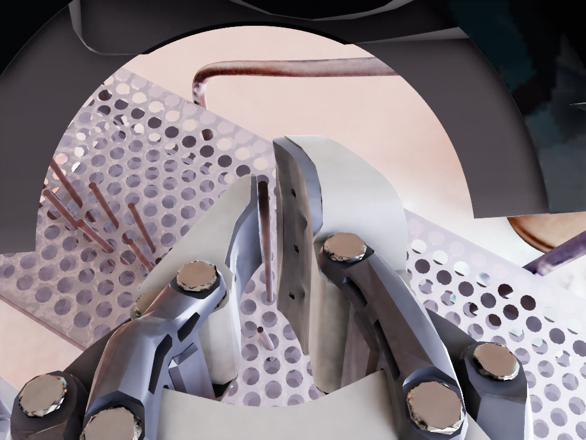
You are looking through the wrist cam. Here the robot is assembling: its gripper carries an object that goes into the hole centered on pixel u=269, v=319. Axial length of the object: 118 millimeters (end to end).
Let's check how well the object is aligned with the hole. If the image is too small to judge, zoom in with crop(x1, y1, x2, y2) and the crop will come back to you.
crop(220, 270, 320, 370)
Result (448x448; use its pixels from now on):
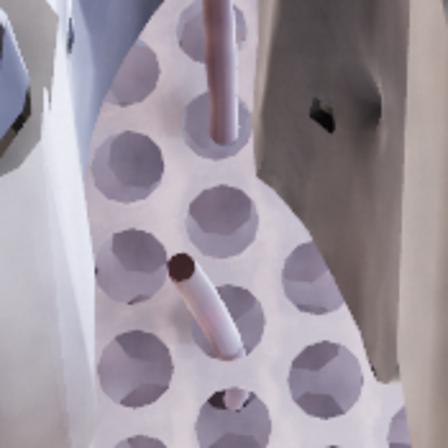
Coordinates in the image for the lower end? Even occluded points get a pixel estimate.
(224, 131)
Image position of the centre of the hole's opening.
(222, 222)
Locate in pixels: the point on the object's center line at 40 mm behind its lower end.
(217, 20)
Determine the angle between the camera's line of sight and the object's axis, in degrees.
15 degrees
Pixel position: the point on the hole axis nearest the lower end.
(221, 213)
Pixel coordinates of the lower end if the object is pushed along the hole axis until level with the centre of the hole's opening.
(224, 140)
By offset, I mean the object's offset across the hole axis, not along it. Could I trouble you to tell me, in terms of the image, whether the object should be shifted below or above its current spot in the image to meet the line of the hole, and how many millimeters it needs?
Below, 9 mm
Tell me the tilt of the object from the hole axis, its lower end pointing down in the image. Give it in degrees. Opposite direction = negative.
0
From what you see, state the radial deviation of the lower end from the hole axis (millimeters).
9 mm
